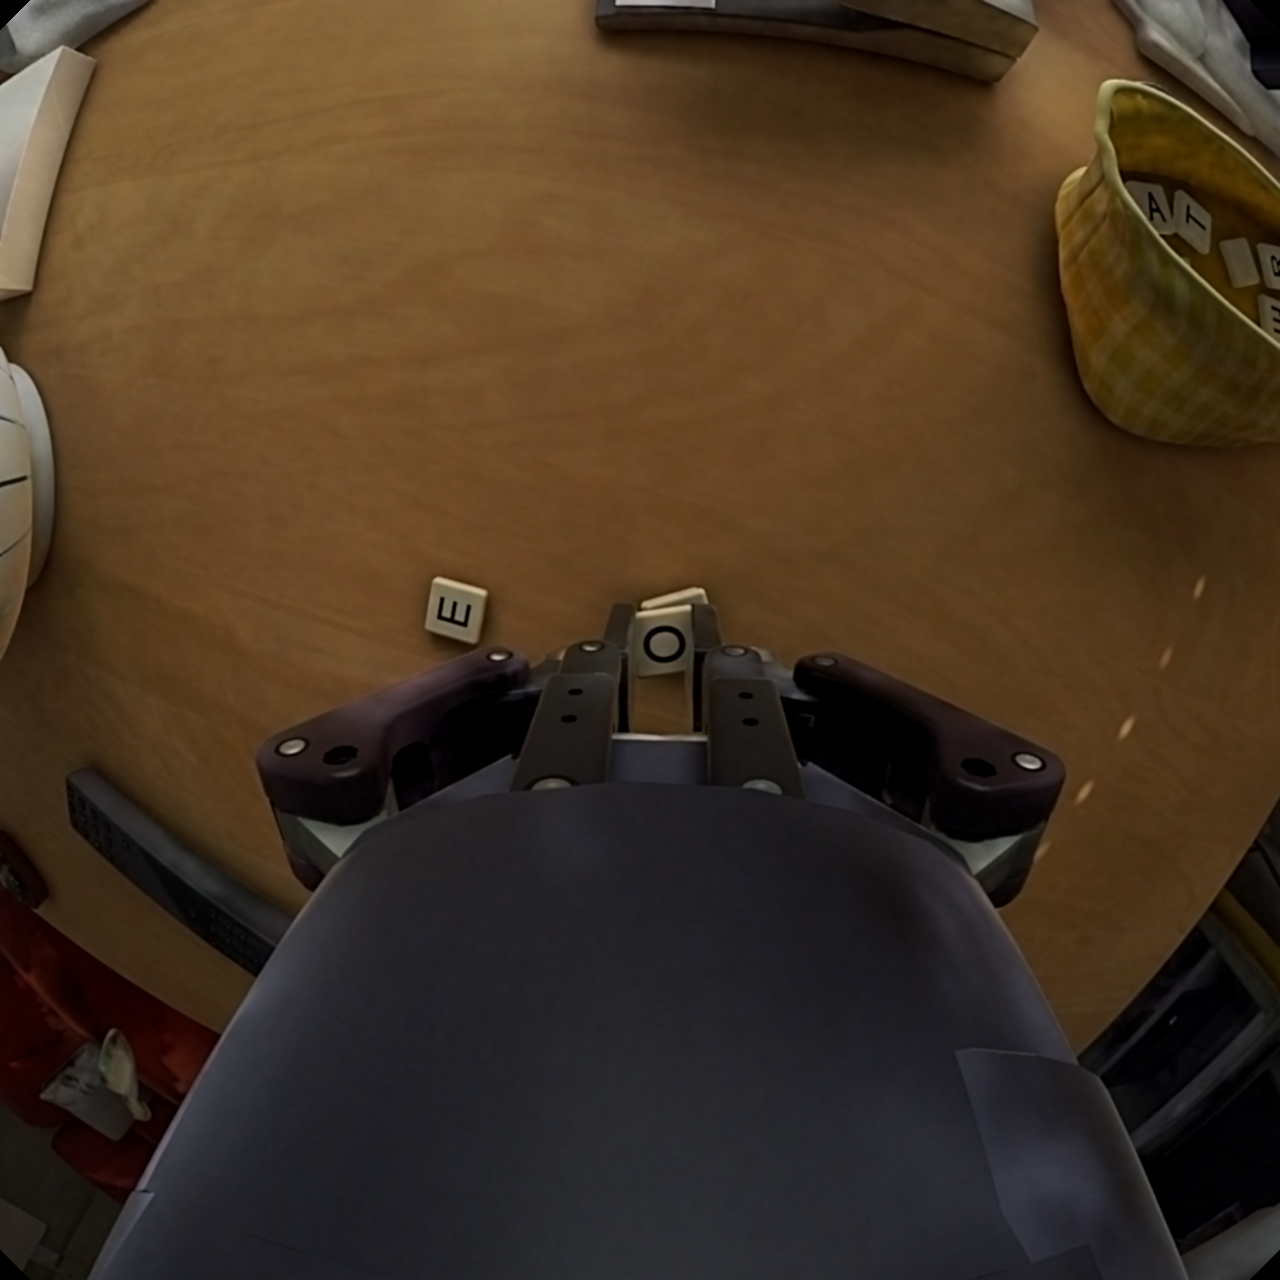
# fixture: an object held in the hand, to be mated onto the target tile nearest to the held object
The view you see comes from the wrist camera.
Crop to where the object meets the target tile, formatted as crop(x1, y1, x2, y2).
crop(600, 560, 800, 760)
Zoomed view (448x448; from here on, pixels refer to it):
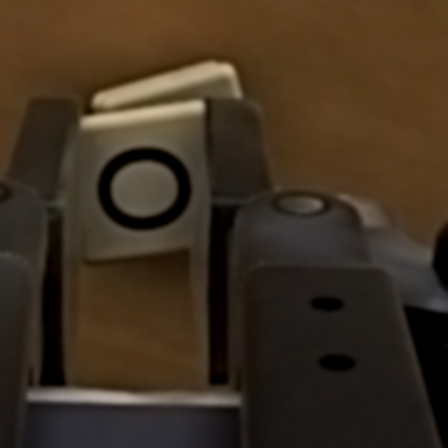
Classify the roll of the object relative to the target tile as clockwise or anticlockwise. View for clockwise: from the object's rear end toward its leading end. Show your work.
Across its leading end, its midline runs from x=71, y=190 to x=217, y=169
Matched to the target tile, that would run from x=73, y=199 to x=215, y=160
So it's rolled about 8° clockwise
Answer: clockwise
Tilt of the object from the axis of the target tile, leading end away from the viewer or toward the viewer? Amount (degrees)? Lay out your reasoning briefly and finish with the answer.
Leading end at x=144, y=179
10 mm back along its center line: x=143, y=202
If it were straight, that would be at x=143, y=207
The difference has a component of 5.3 px toward the viewer
At about 7.83 px/mm, that's 5.3 / 7.83 = 0.7 mm
Its rear end leans asin(0.7 / 10) = 4° that way, so its leading end points away from the viewer
Answer: away, 4 degrees
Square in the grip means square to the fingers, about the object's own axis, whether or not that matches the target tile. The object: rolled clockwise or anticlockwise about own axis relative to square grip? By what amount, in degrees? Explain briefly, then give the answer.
Across its leading end, its midline runs from x=71, y=190 to x=217, y=169
Square in the fingers, that would run from x=70, y=178 to x=218, y=181
So it's rolled about 10° anticlockwise
Answer: anticlockwise, 10 degrees
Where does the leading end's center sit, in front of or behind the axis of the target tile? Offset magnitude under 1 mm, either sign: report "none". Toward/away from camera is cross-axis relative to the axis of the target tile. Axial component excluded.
none
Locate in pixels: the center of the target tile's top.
x=184, y=149
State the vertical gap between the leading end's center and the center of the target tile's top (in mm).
12.9 mm
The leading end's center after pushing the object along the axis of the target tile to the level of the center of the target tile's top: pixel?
x=145, y=147
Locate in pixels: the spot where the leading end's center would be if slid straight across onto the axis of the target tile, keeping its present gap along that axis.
x=186, y=181
